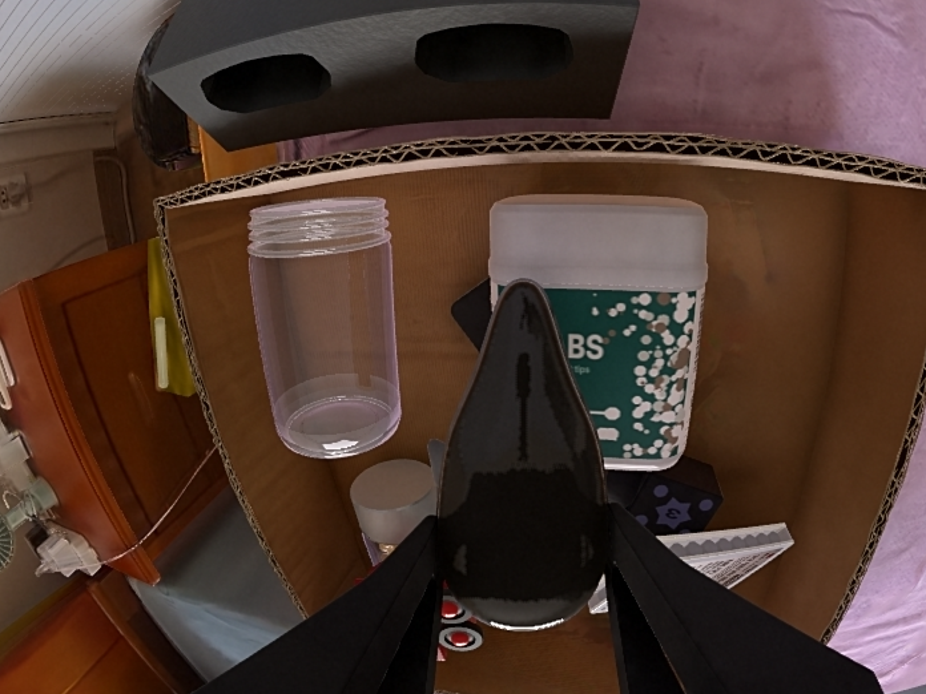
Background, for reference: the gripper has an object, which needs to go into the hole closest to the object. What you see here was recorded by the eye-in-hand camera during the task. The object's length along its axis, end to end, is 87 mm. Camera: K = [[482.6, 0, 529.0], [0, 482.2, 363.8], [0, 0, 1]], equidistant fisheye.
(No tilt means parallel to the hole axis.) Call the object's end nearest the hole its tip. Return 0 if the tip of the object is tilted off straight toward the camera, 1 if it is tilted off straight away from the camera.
0
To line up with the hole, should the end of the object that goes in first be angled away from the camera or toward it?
away
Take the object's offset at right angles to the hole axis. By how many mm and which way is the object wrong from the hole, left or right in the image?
7.4 mm right
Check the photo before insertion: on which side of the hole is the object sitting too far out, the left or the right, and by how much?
The right, 7.4 mm
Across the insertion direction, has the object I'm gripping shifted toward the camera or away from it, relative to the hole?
It has shifted away from the camera.
